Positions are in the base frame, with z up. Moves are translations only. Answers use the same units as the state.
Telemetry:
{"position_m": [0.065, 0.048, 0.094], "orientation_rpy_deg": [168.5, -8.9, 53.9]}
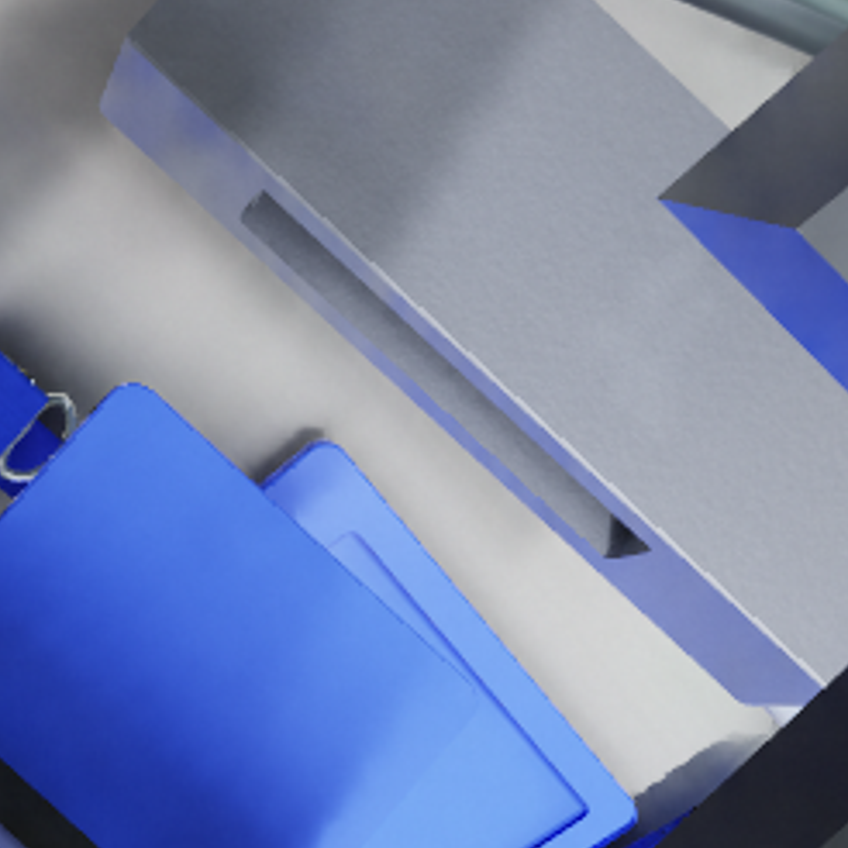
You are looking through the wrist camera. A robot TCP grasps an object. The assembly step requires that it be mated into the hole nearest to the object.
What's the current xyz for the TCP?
[0.065, 0.048, 0.094]
